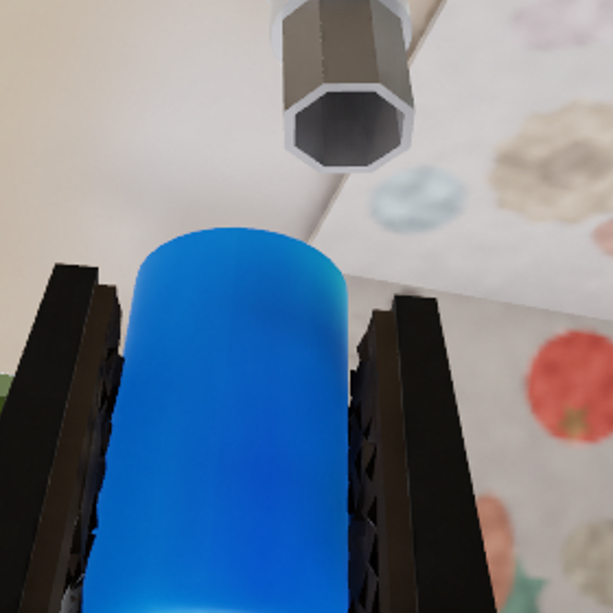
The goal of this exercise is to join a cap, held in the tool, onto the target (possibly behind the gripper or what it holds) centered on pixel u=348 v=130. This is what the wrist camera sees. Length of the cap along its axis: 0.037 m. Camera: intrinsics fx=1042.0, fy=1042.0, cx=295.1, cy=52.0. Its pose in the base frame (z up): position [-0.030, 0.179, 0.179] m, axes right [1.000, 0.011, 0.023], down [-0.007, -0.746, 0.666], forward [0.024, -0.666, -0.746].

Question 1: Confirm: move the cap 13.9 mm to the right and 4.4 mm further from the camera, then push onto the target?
Not yet. Swing the cap's tail end 3.3° to the right and 2.2° nearer to the camera, pivoting on its leading end. Then make that move, and slide it straight on.
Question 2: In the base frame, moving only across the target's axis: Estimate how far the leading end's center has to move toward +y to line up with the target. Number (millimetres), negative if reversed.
-3.9
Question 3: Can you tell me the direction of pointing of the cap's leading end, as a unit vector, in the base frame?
[0.06, 0.04, -1.00]
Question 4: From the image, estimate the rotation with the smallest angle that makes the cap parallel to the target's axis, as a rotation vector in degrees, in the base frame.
[-2, 3, 0]
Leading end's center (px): (242, 289)
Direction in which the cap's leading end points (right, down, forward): [0.03, -0.69, 0.72]
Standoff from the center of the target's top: 28.7 mm
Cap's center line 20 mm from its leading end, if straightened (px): (238, 458)
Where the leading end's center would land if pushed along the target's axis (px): (245, 110)
